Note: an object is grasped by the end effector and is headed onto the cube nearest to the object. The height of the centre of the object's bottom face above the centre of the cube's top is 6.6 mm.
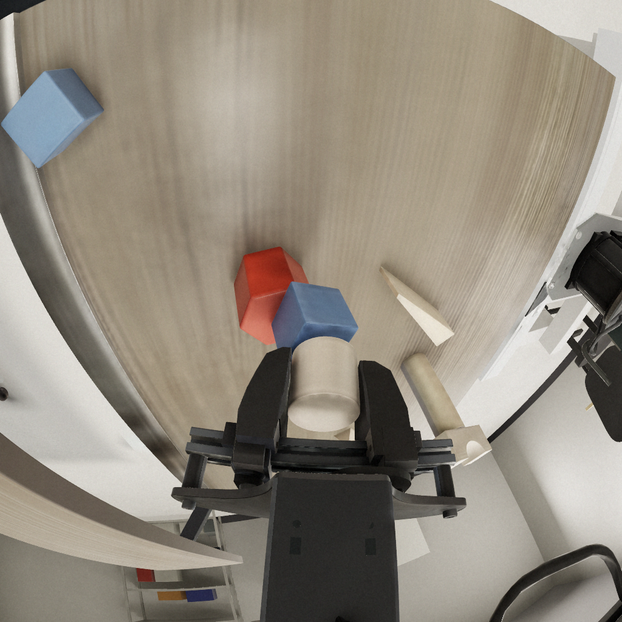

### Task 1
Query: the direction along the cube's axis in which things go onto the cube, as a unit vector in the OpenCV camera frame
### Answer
[-0.26, -0.68, 0.69]
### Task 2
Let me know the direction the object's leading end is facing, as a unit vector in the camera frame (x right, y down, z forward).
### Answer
[0.03, -0.65, 0.76]
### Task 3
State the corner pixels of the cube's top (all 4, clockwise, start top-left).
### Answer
(305, 321), (360, 328), (331, 369), (280, 367)
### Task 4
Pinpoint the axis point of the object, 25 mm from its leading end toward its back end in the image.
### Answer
(324, 405)
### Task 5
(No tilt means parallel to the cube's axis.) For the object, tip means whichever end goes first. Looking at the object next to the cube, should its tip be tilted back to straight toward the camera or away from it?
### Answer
Its tip should be tilted back toward the camera.
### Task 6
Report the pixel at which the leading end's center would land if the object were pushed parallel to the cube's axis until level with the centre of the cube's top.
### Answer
(320, 348)
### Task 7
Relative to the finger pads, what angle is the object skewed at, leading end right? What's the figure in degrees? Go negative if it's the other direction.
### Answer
0
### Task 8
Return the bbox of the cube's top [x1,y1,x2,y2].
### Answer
[280, 321, 360, 369]
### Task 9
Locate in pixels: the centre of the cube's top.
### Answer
(320, 348)
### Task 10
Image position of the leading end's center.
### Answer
(324, 359)
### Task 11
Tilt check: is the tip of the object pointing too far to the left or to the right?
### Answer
right
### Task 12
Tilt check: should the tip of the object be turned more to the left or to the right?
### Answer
left
